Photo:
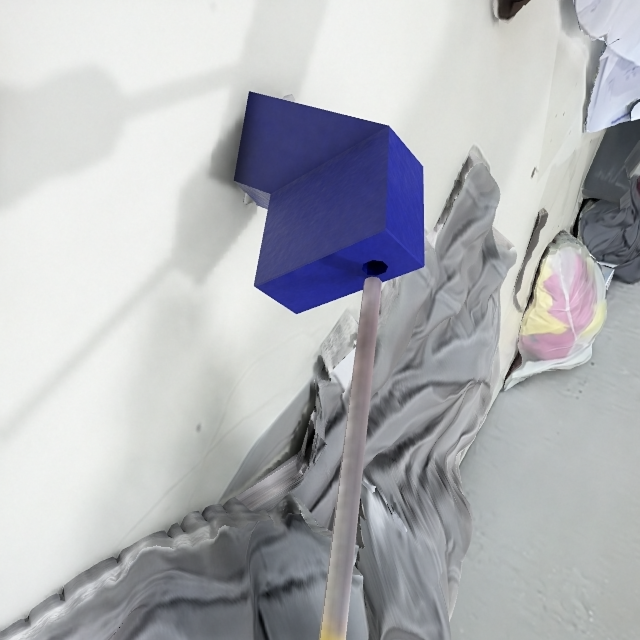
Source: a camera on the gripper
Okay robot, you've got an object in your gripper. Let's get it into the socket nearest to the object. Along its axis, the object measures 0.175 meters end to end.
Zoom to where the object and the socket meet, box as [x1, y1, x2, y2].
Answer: [270, 250, 450, 430]
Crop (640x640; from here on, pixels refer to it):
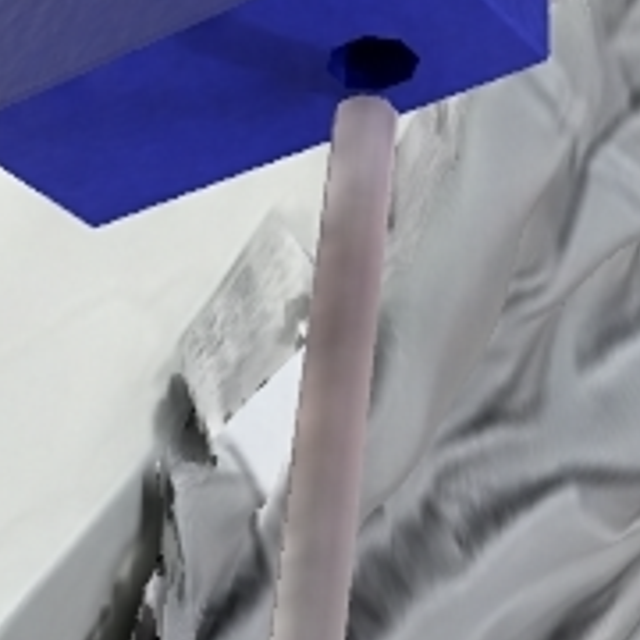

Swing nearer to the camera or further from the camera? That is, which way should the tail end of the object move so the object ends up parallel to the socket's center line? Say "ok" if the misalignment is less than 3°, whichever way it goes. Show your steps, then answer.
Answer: If it were straight, the object would be seen about 55° from end-on
It's seen about 51° from end-on
Its tail end leans 55 - 51 = 4° nearer to the camera, so its leading end points further from the camera
Answer: Further

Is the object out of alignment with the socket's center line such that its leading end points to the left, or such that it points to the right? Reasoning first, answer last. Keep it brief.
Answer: Leading end at (366, 115)
30 mm back along its center line: (317, 475)
If it were straight, that would be at (347, 494)
The difference has a component of 30.5 px to the left
At about 15.54 px/mm, that's 30.5 / 15.54 = 2.0 mm
Its tail end leans asin(2.0 / 30) = 4° that way, so its leading end points to the right
Answer: Right

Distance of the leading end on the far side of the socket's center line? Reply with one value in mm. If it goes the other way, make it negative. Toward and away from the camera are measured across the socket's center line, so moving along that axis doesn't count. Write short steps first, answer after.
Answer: Leading end at (366, 115), socket at (372, 64)
Gap along the axis ≈ 3.0 mm
Pushed straight in, it lands at (367, 82)
Its miss has a component of 18.1 px further from the camera
Scale that way ≈ 8.03 px/mm
Offset = 18.1 / 8.03 = 2.3 mm
Answer: 2.3

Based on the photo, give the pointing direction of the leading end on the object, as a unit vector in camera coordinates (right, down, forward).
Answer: [0.16, -0.81, 0.56]
